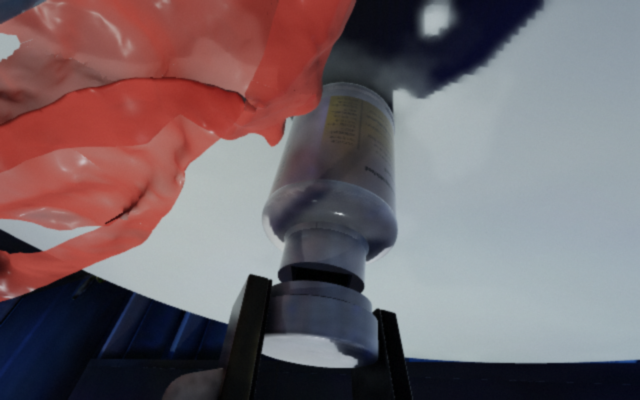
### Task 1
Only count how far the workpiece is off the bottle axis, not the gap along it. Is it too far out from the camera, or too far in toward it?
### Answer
Too far in toward the camera, 2.6 mm.
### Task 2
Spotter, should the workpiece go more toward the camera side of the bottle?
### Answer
No
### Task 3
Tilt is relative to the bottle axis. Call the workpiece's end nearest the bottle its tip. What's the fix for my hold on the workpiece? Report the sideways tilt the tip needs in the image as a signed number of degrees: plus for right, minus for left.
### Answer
2°
